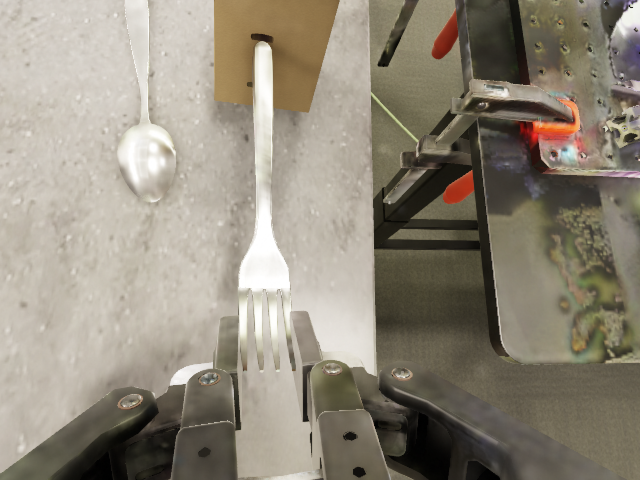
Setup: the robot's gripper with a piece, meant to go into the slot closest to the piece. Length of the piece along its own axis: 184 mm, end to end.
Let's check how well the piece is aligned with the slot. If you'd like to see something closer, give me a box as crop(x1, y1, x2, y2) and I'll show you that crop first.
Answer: crop(200, 10, 300, 110)
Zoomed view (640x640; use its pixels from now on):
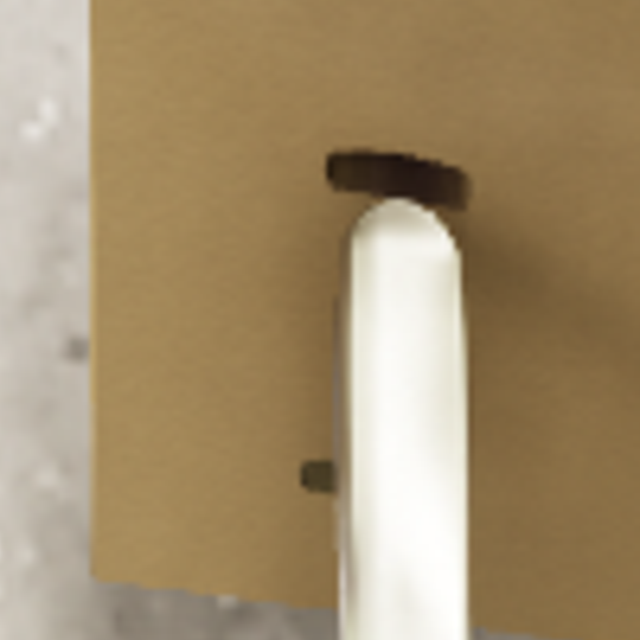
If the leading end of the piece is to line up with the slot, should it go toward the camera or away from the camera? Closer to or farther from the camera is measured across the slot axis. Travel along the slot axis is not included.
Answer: Toward
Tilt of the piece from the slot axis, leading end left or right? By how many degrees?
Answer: Left, 1°
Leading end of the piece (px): (401, 210)
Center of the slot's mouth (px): (399, 177)
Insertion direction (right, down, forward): [-0.05, -0.89, 0.45]
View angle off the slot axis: 37°
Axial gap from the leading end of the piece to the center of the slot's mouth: 2.4 mm
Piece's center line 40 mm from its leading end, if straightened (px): (394, 536)
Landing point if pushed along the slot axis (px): (402, 192)
